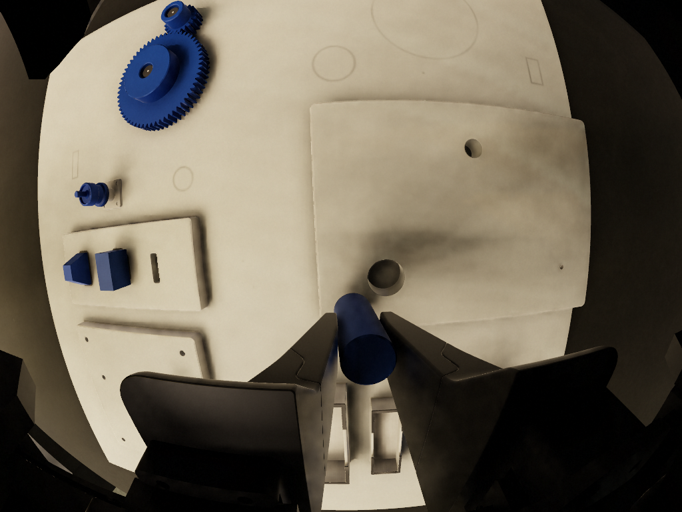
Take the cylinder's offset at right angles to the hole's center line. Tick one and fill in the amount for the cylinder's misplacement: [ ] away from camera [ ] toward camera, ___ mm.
Away from camera, 10 mm

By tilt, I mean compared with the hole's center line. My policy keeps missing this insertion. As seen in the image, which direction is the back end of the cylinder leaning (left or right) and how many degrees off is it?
Right, 6 degrees

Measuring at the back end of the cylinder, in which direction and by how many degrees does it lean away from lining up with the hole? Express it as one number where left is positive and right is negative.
-6°

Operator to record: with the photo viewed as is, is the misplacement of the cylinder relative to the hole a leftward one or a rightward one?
Leftward

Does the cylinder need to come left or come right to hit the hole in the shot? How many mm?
Right, 17 mm
